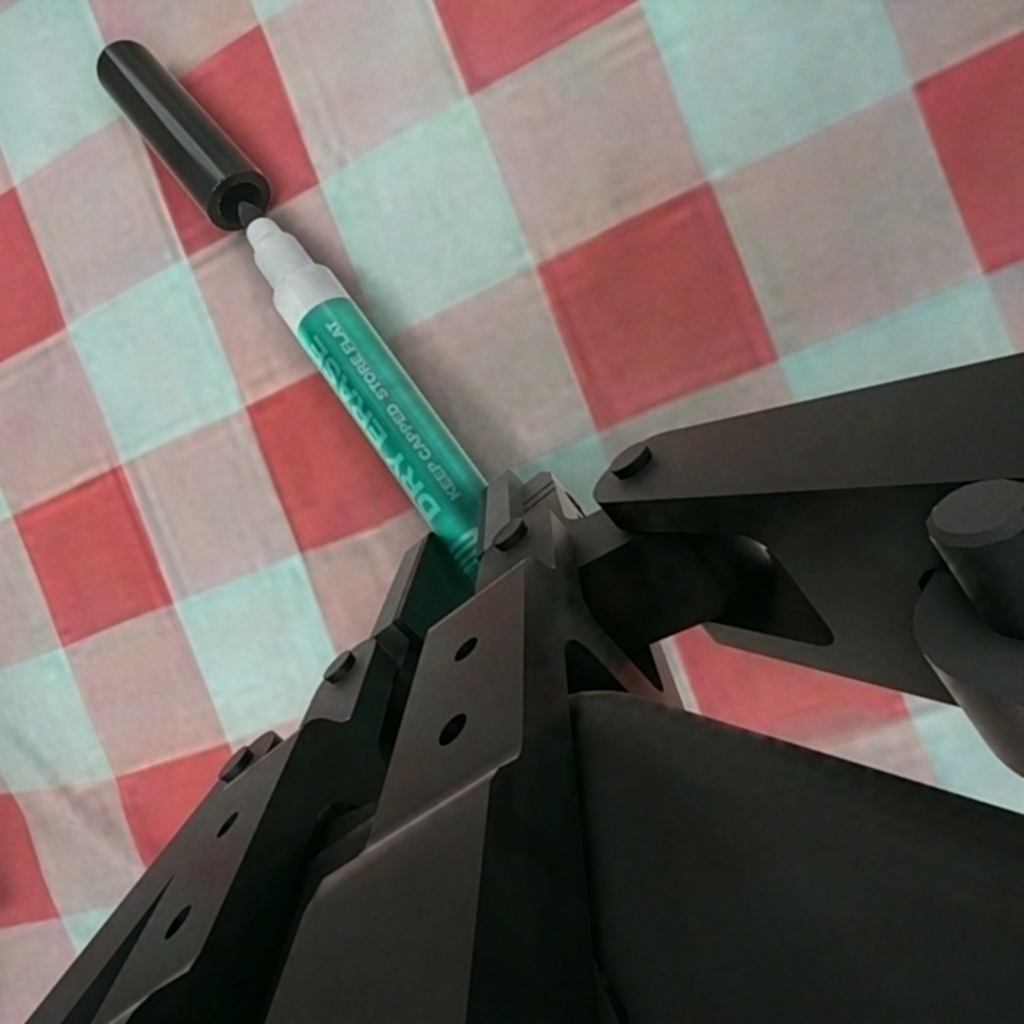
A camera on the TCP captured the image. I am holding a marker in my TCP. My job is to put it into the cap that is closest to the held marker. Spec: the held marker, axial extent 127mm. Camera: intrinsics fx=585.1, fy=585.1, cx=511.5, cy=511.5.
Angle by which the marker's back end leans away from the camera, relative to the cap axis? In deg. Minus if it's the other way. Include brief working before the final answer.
If it were straight, the marker would be seen about 51° from end-on
It's seen about 47° from end-on
Its back end leans 51 - 47 = 4° toward the camera, so its leading end points away from the camera
=> -4

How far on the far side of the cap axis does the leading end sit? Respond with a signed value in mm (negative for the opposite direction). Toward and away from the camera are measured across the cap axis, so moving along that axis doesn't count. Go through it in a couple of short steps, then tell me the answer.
Leading end at (241, 203), cap at (241, 203)
Gap along the axis ≈ 1.7 mm
Pushed straight in, it lands at (237, 198)
Its miss has a component of 5.8 px toward the camera
Scale that way ≈ 3.33 px/mm
Offset = 5.8 / 3.33 = 1.7 mm
=> -1.7

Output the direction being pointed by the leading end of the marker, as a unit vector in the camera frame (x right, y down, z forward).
[-0.59, -0.80, 0.14]

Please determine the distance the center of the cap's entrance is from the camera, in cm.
16.7 cm
